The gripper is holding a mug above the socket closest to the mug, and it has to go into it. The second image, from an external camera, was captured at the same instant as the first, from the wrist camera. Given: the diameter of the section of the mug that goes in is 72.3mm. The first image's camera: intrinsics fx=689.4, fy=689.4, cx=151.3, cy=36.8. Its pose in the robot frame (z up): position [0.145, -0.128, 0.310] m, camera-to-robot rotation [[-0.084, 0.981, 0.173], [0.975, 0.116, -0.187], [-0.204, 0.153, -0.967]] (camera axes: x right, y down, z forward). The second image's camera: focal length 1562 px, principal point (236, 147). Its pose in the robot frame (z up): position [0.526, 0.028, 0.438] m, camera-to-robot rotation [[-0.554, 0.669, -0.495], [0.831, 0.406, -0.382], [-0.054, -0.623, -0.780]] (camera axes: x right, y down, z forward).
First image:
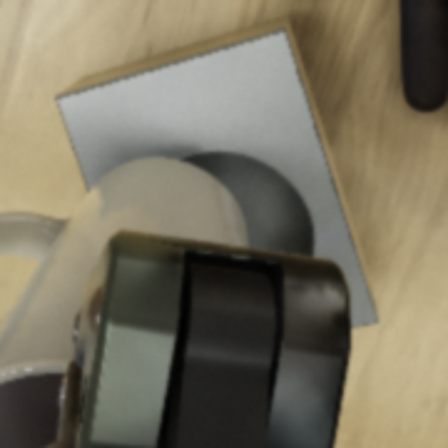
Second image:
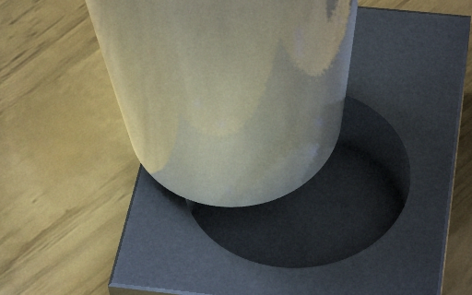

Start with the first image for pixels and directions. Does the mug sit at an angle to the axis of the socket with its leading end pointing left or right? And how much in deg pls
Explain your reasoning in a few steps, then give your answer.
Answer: Leading end at (162, 234)
10 mm back along its center line: (159, 247)
If it were straight, that would be at (157, 245)
The difference has a component of 2.0 px right
At about 2.58 px/mm, that's 2.0 / 2.58 = 0.8 mm
Its tail end leans asin(0.8 / 10) = 5° that way, so its leading end points left
Answer: left, 5°

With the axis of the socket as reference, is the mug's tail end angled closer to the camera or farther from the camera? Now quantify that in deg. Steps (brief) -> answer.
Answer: If it were straight, the mug would be seen about 27° from end-on
It's seen about 31° from end-on
Its tail end leans 31 - 27 = 4° farther from the camera, so its leading end points closer to the camera
Answer: farther, 4°

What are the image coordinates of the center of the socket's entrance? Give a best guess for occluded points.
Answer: (224, 236)

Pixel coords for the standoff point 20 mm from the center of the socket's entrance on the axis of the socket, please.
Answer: (218, 259)

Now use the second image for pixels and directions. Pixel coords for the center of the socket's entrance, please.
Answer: (296, 173)

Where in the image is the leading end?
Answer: (234, 118)

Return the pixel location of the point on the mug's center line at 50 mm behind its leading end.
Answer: (226, 24)

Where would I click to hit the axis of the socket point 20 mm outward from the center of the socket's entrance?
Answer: (294, 134)

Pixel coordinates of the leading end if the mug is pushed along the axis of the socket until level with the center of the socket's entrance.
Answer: (236, 139)

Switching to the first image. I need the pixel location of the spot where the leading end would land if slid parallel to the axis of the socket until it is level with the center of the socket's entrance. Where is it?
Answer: (167, 222)

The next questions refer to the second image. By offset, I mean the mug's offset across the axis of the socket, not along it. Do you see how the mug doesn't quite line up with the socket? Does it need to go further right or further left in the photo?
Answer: It needs to go further right.
